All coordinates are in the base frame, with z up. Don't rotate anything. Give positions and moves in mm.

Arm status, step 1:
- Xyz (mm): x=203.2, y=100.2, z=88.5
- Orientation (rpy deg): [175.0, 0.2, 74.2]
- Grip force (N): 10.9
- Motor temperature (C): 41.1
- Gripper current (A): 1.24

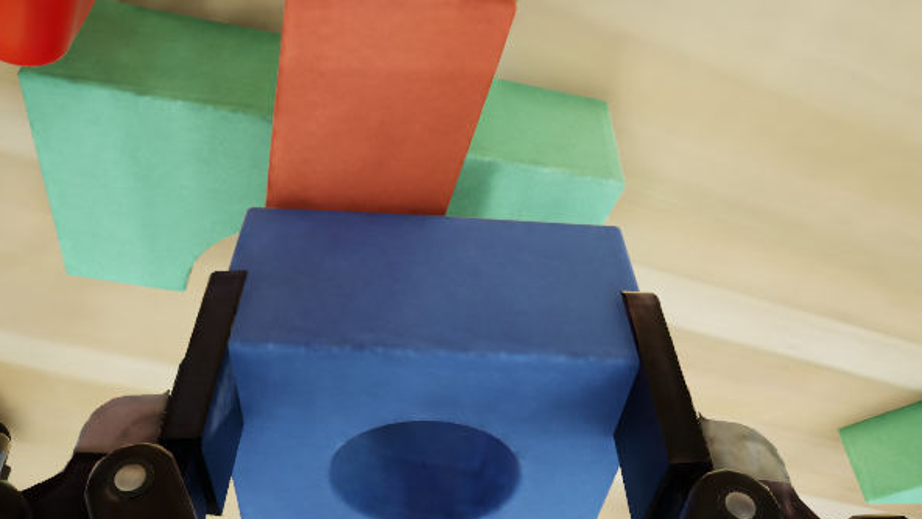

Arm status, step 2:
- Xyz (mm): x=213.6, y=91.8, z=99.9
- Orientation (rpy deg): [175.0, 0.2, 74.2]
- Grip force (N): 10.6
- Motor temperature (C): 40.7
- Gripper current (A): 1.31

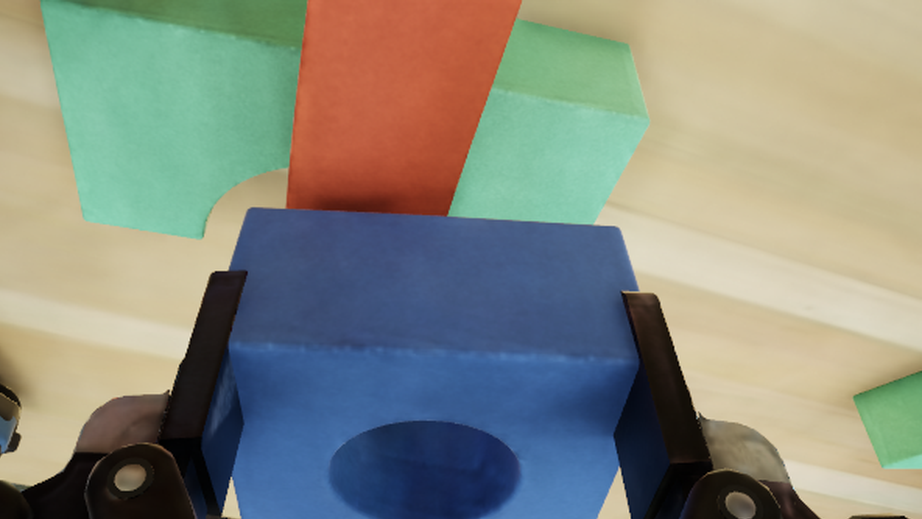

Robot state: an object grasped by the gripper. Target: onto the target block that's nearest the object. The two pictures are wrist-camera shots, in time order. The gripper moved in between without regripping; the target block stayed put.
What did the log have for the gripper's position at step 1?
x=203.2, y=100.2, z=88.5
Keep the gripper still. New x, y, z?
x=213.6, y=91.8, z=99.9
